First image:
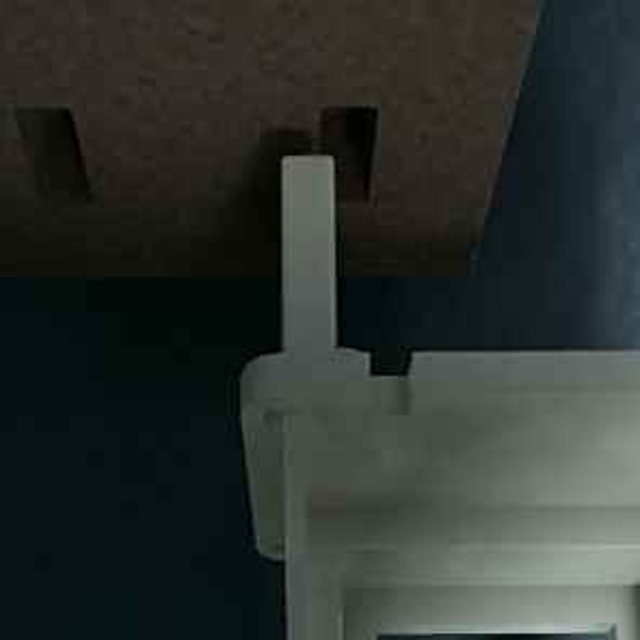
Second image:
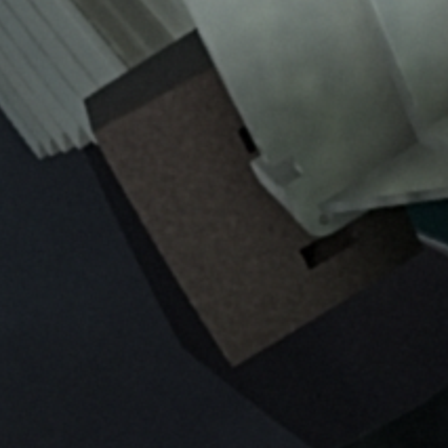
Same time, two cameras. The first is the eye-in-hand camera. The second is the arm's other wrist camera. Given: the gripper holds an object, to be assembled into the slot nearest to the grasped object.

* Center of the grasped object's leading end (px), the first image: (307, 197)
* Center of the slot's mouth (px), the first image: (346, 157)
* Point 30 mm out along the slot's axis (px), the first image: (356, 434)
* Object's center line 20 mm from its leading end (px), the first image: (309, 387)
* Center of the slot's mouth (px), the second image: (271, 126)
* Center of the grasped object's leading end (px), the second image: (281, 156)
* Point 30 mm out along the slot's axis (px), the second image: (322, 170)
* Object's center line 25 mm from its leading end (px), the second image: (329, 197)
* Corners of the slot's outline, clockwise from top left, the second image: (237, 130), (293, 99), (304, 123), (249, 154)
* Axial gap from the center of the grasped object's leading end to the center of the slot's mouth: 6 mm
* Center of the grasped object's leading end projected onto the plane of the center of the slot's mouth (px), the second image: (273, 148)
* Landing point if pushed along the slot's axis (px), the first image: (305, 146)
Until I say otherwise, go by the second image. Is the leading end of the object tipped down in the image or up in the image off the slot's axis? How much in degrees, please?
1° up
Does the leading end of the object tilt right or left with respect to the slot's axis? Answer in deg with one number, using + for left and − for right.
1
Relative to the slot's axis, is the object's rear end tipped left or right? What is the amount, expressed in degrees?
1° right
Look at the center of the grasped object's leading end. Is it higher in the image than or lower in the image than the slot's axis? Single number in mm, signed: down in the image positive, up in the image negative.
4
